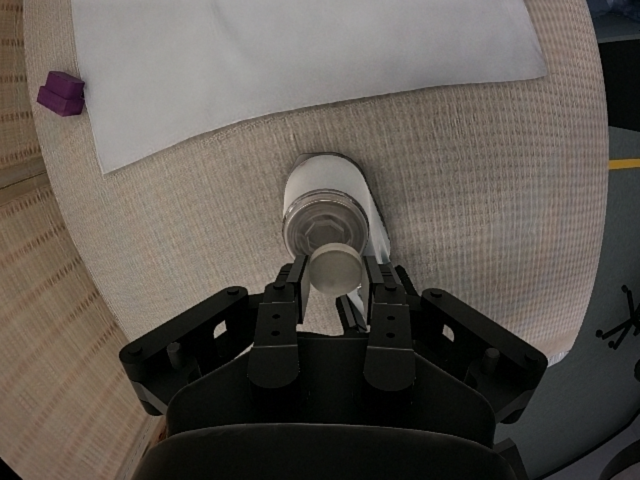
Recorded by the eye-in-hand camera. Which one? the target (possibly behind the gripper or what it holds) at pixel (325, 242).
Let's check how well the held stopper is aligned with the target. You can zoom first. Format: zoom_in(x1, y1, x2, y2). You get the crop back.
zoom_in(300, 200, 420, 320)
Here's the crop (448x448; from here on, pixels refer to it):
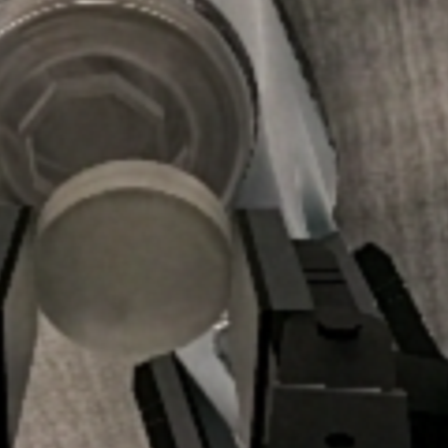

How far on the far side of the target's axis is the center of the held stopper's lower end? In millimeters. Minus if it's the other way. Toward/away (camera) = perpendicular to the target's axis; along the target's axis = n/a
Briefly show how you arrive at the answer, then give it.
Leading end at (133, 248), target at (93, 156)
Gap along the axis ≈ 11.6 mm
Pushed straight on, it lands at (132, 213)
Its miss has a component of 56.4 px farther from the camera
Scale that way ≈ 5.67 px/mm
Offset = 56.4 / 5.67 = 9.9 mm
Final answer: 9.9
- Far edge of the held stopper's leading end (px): (131, 328)
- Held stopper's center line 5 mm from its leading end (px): (133, 266)
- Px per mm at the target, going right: 6.4
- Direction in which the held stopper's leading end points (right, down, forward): [0.05, -0.45, 0.89]
